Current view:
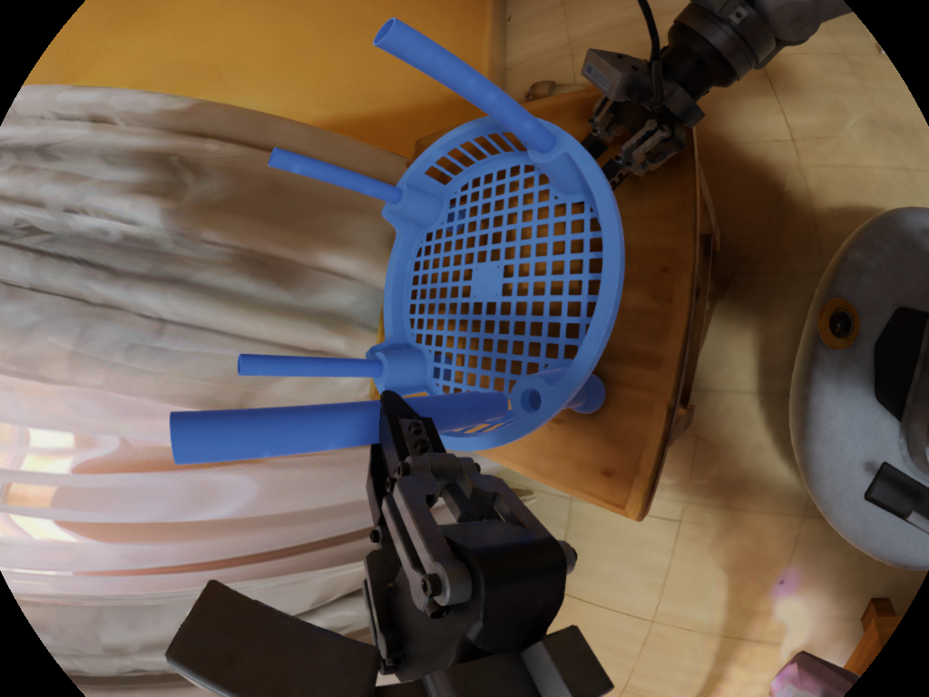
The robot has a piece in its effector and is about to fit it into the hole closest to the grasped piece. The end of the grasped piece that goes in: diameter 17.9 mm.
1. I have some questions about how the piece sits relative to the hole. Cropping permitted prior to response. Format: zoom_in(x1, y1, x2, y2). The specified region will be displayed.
zoom_in(390, 290, 570, 470)
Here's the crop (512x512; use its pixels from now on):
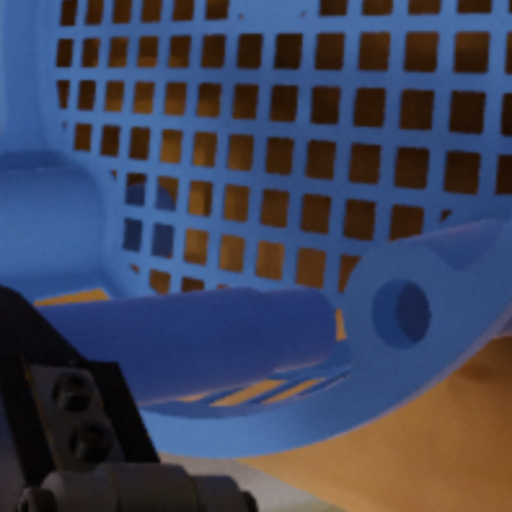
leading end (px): (310, 325)
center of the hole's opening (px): (400, 314)
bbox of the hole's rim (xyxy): [371, 279, 430, 349]
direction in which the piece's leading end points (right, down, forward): [0.74, 0.01, 0.67]
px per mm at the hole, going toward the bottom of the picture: 3.8
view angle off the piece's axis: 43°
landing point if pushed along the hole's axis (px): (416, 312)
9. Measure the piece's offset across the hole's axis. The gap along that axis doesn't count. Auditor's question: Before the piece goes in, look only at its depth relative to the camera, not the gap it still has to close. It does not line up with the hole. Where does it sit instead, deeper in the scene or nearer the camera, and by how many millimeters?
Nearer the camera, 5 mm
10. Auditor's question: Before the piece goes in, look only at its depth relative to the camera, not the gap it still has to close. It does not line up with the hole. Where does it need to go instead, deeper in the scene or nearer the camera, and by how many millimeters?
Deeper in the scene, 5 mm
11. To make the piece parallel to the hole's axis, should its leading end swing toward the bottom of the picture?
yes
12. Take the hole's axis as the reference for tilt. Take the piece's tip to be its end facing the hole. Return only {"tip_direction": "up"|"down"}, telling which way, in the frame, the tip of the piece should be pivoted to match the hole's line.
{"tip_direction": "down"}
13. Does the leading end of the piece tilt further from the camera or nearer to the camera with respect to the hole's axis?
nearer
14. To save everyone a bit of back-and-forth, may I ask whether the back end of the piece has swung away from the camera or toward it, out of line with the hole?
Away
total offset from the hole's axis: 5 mm
